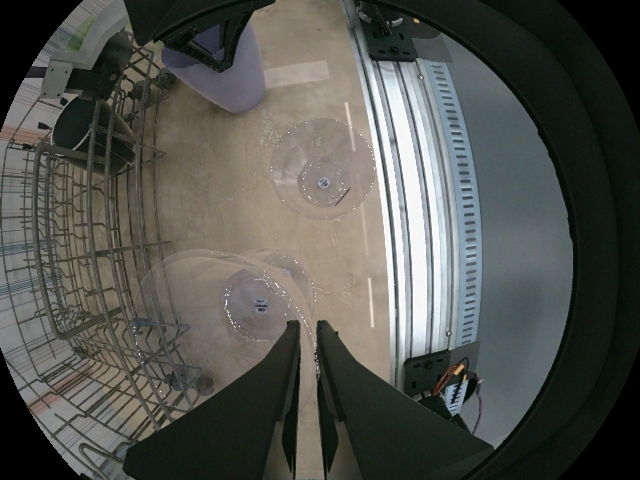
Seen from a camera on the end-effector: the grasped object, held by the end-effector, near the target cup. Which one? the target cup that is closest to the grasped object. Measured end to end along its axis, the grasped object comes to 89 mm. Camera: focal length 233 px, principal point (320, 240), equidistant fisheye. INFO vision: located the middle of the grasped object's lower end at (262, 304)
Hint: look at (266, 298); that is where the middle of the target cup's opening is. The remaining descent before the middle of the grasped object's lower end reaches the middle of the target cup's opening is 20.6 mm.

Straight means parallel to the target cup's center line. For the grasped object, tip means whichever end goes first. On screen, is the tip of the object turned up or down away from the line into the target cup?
down
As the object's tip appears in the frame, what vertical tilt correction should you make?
Tip tilted up
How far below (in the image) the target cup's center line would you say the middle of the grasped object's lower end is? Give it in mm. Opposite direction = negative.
-2.2
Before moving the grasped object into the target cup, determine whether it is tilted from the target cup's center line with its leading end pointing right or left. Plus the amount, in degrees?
2.9 deg left
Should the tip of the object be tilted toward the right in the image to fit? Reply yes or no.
yes
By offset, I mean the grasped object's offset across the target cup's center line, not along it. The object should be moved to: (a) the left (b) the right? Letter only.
a
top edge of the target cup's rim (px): (263, 251)
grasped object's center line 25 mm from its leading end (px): (252, 314)
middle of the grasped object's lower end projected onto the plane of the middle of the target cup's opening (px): (269, 295)
